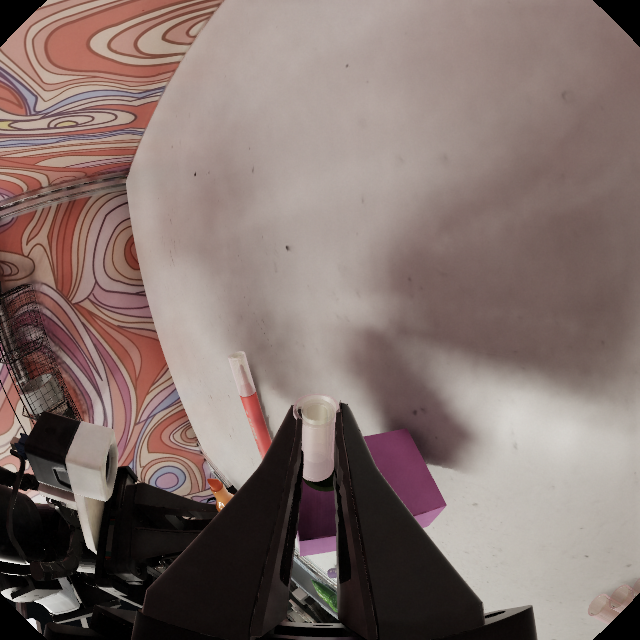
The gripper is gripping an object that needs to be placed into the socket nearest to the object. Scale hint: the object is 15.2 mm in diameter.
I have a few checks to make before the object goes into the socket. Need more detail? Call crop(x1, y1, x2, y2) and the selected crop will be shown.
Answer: crop(220, 370, 370, 520)
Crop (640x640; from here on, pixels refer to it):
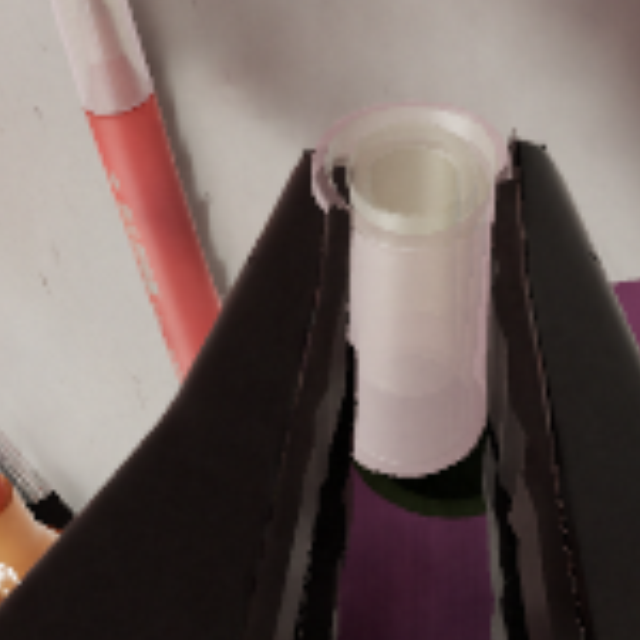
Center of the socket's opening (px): (448, 430)
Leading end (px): (406, 409)
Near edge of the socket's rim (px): (442, 500)
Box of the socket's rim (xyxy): [365, 364, 530, 499]
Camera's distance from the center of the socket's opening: 12.7 cm
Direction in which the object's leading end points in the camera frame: [-0.02, 0.86, 0.52]
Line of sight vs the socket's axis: 32 deg
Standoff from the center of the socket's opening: 3.5 mm
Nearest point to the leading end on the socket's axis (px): (450, 411)
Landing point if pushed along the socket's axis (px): (405, 427)

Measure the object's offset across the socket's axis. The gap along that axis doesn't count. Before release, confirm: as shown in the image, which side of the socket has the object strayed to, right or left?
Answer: Left

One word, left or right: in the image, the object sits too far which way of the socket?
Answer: left
